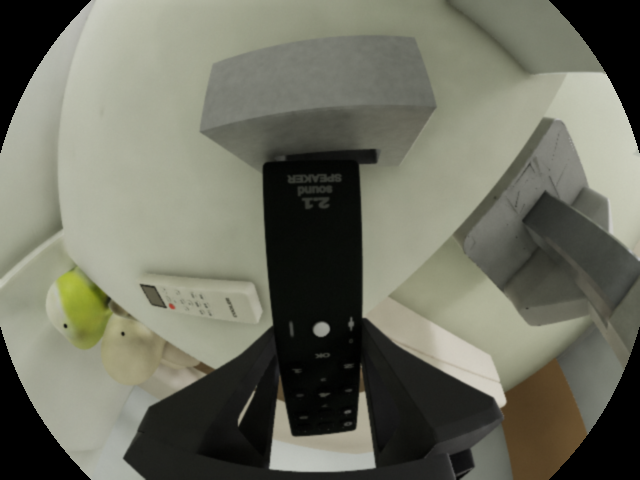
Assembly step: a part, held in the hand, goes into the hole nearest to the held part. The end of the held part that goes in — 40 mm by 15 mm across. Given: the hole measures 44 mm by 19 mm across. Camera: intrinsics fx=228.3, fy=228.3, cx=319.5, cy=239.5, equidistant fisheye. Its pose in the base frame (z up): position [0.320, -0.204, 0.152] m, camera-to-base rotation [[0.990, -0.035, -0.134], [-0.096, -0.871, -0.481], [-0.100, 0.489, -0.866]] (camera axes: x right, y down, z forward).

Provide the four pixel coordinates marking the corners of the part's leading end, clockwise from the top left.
x=262, y=161, x=359, y=158, x=350, y=166, x=266, y=168

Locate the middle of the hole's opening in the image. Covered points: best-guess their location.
x=328, y=159

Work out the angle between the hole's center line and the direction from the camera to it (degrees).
70.2°

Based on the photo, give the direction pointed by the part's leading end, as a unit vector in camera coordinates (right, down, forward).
[-0.04, -0.99, -0.10]

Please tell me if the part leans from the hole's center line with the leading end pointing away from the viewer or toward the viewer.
Toward

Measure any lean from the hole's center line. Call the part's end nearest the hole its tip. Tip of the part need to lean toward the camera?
No

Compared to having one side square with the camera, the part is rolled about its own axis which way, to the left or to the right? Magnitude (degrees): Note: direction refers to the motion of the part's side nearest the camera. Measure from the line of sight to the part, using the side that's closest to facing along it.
Right, 3.9°

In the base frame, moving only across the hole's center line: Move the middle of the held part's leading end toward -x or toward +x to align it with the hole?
+x

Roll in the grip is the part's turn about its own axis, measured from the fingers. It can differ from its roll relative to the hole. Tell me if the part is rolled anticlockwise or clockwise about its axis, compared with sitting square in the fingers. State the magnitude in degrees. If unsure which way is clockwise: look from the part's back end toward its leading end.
Clockwise, 6.4°

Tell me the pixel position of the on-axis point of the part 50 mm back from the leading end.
x=315, y=277

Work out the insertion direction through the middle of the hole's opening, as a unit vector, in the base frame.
[0.00, 0.88, -0.48]

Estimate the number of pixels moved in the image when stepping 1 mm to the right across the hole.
2.3

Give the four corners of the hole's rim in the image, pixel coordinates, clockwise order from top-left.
x=273, y=156, x=381, y=148, x=376, y=163, x=285, y=169

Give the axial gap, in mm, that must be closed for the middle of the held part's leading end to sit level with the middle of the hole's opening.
1.5 mm

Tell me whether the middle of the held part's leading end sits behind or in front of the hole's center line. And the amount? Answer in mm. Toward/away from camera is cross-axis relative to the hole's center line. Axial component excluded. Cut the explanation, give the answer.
Behind, 0.1 mm

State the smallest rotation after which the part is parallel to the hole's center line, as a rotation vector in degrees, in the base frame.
[-5, 0, 0]

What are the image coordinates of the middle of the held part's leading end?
x=310, y=163

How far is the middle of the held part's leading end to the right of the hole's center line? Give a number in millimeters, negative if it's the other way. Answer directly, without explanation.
-8.0

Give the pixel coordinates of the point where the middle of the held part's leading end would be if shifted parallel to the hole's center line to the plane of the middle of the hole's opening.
x=310, y=159

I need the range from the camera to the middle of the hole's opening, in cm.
10.1 cm

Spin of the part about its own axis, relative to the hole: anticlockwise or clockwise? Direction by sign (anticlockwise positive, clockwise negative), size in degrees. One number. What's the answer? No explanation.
-13.5

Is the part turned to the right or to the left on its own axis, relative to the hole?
Right
